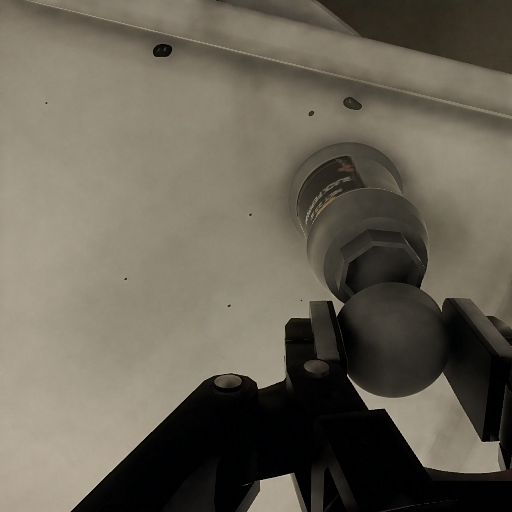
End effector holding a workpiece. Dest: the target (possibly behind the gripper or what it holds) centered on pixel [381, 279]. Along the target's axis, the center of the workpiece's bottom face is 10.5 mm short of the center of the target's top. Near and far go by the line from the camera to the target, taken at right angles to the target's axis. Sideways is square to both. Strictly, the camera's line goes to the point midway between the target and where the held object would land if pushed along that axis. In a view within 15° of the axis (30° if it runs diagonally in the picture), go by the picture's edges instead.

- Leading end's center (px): (388, 334)
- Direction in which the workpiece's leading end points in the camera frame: [0.02, -0.32, 0.95]
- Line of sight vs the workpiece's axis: 28°
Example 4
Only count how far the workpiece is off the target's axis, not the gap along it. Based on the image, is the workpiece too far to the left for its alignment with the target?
Yes
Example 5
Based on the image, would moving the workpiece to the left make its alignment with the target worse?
Yes
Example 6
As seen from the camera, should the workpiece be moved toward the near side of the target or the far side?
near
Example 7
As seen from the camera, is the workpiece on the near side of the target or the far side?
far
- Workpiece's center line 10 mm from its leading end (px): (396, 351)
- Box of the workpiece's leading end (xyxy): [333, 282, 445, 383]
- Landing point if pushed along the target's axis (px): (380, 314)
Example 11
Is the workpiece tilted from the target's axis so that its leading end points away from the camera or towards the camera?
Away
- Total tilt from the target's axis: 7°
